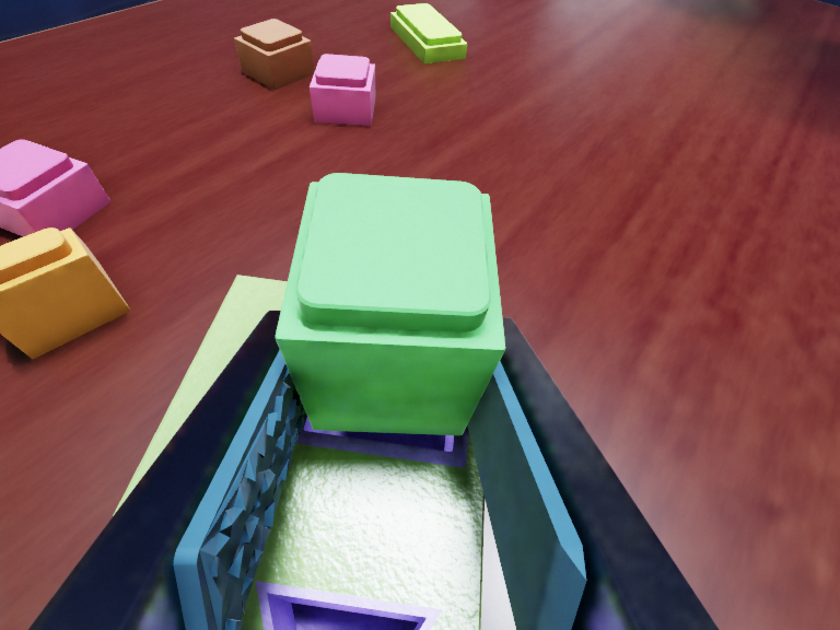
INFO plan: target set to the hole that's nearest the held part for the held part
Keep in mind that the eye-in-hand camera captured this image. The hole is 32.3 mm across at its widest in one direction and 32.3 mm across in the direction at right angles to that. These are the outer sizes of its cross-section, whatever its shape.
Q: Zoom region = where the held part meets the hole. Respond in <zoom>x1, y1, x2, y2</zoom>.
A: <zoom>170, 120, 600, 550</zoom>
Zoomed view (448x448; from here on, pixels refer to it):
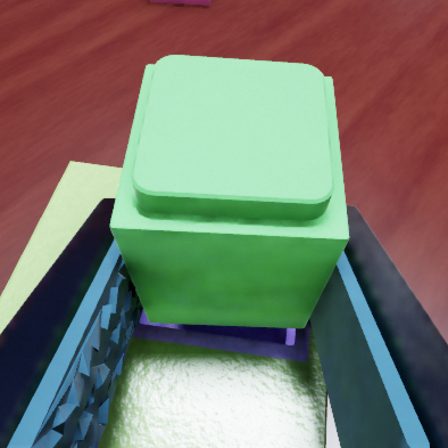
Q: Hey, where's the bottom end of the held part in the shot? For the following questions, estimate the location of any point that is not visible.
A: (231, 255)
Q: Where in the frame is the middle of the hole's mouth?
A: (229, 265)
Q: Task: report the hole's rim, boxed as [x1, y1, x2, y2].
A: [138, 200, 304, 345]
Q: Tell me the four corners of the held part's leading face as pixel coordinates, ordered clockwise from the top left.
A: (168, 192), (299, 199), (304, 329), (148, 323)
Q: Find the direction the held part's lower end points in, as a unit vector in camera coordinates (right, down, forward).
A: [-0.07, 0.54, 0.84]
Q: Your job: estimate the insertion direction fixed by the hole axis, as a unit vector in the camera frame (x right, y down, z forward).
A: [-0.06, 0.60, 0.80]
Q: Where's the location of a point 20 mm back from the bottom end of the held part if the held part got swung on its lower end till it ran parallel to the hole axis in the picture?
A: (232, 200)
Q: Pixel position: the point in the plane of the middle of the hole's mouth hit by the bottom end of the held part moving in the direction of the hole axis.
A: (231, 263)
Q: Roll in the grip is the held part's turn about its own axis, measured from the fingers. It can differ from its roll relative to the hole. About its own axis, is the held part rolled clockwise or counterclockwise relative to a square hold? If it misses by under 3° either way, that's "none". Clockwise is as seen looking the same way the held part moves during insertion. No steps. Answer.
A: none
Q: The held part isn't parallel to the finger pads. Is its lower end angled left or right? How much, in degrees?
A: 0°
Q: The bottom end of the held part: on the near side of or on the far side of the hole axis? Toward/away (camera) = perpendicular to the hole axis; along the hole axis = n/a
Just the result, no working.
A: Far side
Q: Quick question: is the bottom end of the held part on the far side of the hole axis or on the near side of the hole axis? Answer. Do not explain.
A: Far side
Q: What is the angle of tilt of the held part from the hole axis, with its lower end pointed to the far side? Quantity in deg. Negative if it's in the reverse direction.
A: 4
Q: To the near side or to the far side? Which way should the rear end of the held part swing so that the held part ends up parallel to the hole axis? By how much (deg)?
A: 4° to the far side
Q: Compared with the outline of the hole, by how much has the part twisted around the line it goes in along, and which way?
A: Anticlockwise, 6°.
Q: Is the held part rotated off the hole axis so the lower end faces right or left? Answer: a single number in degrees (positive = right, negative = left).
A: -1
